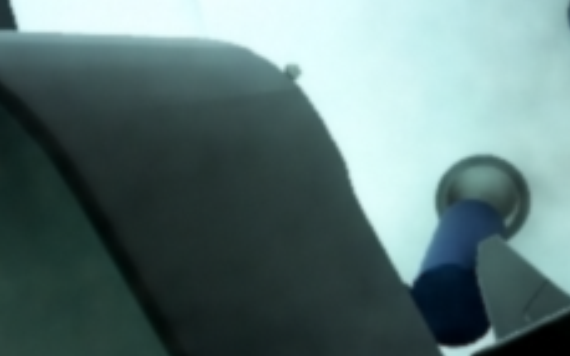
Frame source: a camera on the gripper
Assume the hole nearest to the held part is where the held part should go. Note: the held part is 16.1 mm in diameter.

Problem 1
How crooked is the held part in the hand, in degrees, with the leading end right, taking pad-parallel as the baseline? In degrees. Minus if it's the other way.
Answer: 0
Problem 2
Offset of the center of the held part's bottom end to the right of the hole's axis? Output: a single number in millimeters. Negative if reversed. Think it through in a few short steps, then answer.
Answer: Leading end at x=471, y=232, hole at x=482, y=201
Gap along the axis ≈ 3.0 mm
Pushed straight in, it lands at x=471, y=228
Its miss has a component of 10.3 px left
Scale that way ≈ 4.27 px/mm
Offset = 10.3 / 4.27 = 2.4 mm
Answer: -2.4
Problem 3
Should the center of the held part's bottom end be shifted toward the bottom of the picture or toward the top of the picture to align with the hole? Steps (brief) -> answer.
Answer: Leading end at x=471, y=232, hole at x=482, y=201
Gap along the axis ≈ 3.0 mm
Pushed straight in, it lands at x=471, y=228
Its miss has a component of 27.2 px toward the bottom of the picture
Scale that way ≈ 4.12 px/mm
Offset = 27.2 / 4.12 = 6.6 mm
Answer: Up
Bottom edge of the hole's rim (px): x=481, y=237
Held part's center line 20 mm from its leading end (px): x=464, y=258
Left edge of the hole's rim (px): x=445, y=200
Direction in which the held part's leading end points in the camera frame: [0.12, -0.26, 0.96]
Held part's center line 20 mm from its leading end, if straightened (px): x=469, y=258
